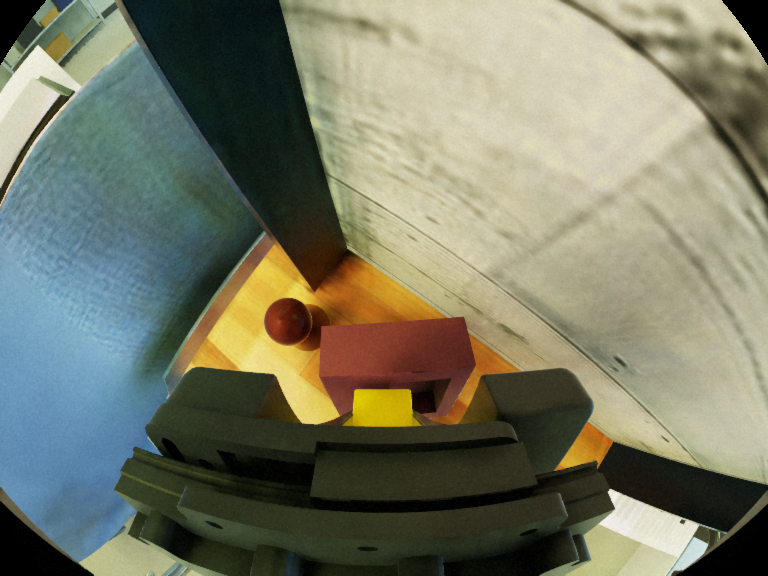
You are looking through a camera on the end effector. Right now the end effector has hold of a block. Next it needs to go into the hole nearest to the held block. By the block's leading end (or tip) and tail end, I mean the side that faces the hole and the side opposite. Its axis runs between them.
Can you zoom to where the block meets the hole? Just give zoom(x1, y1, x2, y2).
zoom(240, 270, 510, 540)
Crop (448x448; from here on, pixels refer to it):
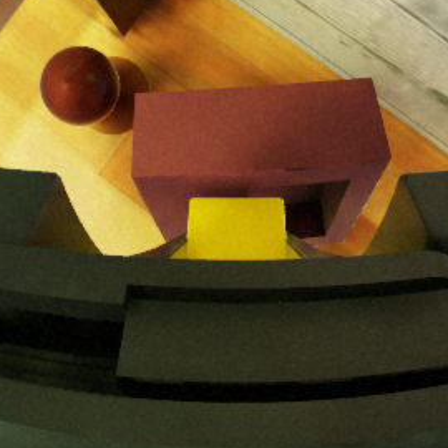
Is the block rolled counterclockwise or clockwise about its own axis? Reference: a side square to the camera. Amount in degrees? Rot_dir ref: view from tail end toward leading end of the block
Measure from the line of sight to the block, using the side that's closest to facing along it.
1 degree counterclockwise
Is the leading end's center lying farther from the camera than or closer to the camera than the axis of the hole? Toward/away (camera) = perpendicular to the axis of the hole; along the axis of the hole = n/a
closer
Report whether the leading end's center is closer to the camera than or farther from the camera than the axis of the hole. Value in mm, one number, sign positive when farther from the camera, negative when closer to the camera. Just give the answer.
-5.6
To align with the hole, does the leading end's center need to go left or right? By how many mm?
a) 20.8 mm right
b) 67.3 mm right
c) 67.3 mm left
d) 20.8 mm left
a
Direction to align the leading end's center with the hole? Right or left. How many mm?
20.8 mm right
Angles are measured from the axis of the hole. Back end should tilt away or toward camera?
away
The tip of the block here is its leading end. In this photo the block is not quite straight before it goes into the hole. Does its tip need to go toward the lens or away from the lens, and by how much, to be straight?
Toward the lens, 15°
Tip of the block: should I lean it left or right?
Left.
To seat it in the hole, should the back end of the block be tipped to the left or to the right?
right
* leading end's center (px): x=237, y=245
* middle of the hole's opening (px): x=292, y=216
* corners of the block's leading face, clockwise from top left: x=189, y=196, x=283, y=196, x=274, y=281, x=201, y=281
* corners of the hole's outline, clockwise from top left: x=248, y=188, x=351, y=179, x=325, y=236, x=248, y=243
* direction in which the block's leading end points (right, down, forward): [0.00, -0.58, 0.81]
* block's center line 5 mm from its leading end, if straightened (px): x=238, y=258
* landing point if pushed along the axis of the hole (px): x=235, y=217
